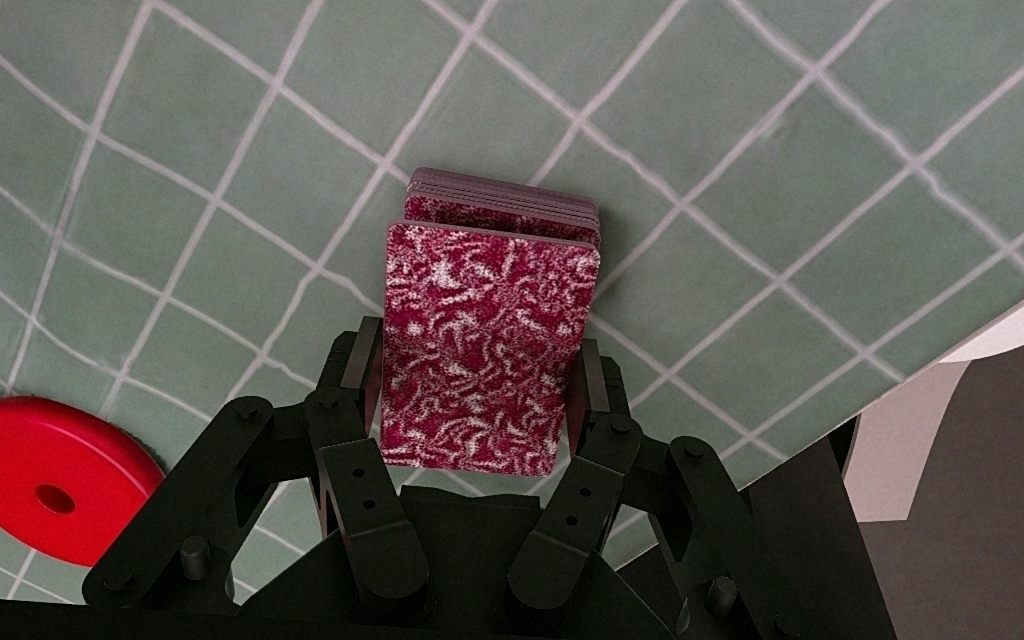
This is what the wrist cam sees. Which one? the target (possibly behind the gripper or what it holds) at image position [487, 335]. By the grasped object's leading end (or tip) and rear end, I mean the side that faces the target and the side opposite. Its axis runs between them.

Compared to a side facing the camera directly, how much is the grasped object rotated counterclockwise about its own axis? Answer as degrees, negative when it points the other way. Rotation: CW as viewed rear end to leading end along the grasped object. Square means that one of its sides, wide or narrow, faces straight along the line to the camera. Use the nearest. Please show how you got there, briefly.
Across its leading end, its midline runs from (382, 348) to (572, 368)
Square to the camera, that would run from (382, 351) to (573, 365)
So it's rolled about 2° clockwise
Answer: -2
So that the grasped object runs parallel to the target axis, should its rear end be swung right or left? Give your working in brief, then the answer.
Leading end at (478, 358)
10 mm back along its center line: (477, 379)
If it were straight, that would be at (471, 378)
The difference has a component of 5.0 px right
At about 3.43 px/mm, that's 5.0 / 3.43 = 1.5 mm
Its rear end leans asin(1.5 / 10) = 9° that way, so its leading end points left
Answer: left
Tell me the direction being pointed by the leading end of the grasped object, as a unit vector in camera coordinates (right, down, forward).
[0.00, -0.54, 0.84]
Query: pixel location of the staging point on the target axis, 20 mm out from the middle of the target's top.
(474, 371)
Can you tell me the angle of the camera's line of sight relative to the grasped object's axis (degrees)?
36°
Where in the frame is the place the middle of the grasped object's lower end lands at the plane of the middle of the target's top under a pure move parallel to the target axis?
(486, 334)
